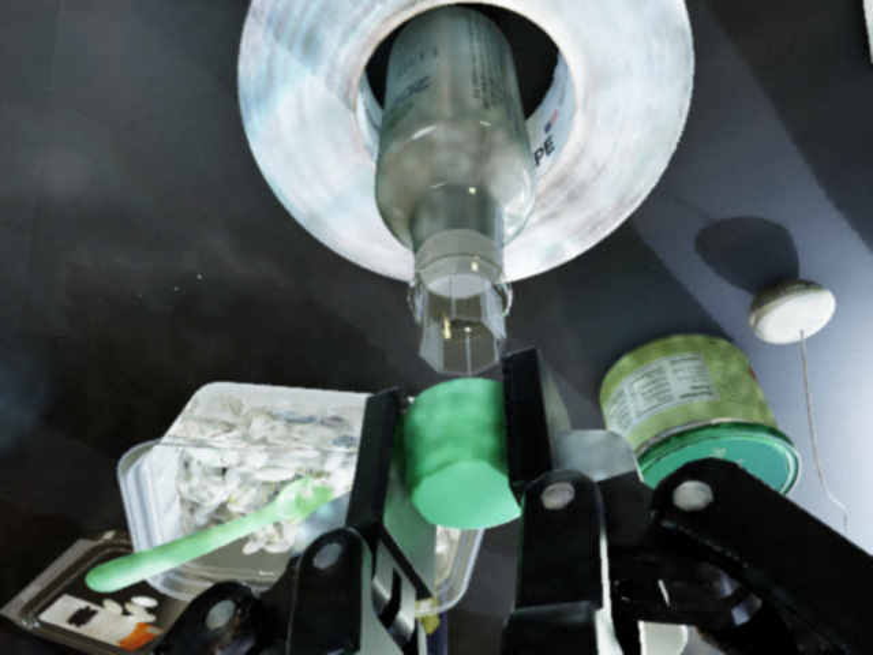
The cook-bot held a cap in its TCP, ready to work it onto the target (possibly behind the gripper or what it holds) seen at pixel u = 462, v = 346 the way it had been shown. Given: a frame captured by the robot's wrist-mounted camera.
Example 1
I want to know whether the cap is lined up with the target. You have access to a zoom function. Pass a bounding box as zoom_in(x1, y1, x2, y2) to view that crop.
zoom_in(290, 250, 600, 560)
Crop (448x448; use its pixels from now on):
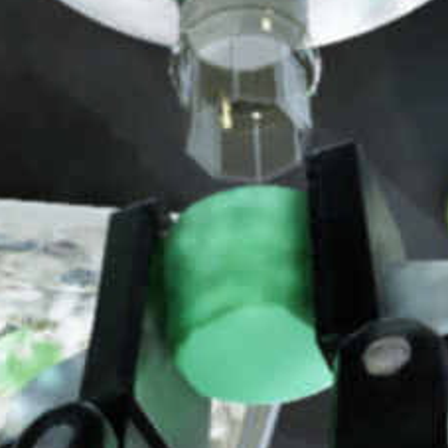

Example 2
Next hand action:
Swing the cap's back end 3 degrees left and 3 degrees toward the camera, pivoting on its leading end. Shift the cap 4 mm away from the camera. Then slide it straight on.
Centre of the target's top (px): (248, 140)
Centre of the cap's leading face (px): (253, 243)
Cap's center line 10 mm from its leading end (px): (260, 302)
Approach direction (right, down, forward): [0.00, -0.67, 0.74]
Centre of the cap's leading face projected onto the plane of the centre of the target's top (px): (248, 124)
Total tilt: 4 degrees
